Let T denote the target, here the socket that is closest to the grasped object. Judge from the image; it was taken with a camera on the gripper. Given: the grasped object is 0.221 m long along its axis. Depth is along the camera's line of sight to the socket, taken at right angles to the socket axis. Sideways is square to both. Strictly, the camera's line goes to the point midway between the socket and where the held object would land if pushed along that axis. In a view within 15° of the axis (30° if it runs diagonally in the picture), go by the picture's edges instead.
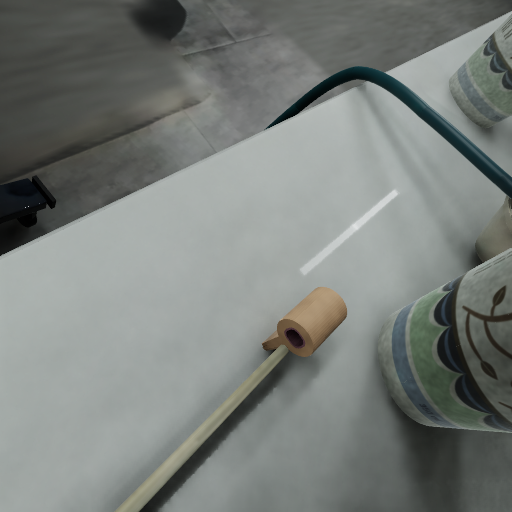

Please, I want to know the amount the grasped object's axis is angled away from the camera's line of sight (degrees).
61
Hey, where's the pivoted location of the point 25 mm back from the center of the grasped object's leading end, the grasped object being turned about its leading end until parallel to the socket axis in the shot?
x=242, y=389
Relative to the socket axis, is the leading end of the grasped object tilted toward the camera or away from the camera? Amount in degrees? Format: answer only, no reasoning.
4 degrees toward
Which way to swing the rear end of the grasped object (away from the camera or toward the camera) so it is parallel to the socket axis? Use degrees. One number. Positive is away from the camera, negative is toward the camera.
-4
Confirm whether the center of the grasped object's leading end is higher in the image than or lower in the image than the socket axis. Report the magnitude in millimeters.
0.2 mm lower
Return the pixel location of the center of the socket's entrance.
x=294, y=338
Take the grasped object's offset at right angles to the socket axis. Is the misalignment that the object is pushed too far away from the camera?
Yes
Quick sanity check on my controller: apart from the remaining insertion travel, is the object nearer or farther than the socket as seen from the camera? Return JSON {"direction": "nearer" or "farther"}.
{"direction": "farther"}
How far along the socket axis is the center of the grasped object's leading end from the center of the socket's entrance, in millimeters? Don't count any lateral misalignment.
1.3 mm
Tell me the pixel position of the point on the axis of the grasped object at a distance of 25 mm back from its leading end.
x=242, y=392
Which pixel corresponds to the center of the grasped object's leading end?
x=285, y=347
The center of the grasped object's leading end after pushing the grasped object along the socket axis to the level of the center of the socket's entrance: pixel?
x=287, y=345
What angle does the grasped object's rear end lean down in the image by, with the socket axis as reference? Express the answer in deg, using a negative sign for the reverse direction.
+1
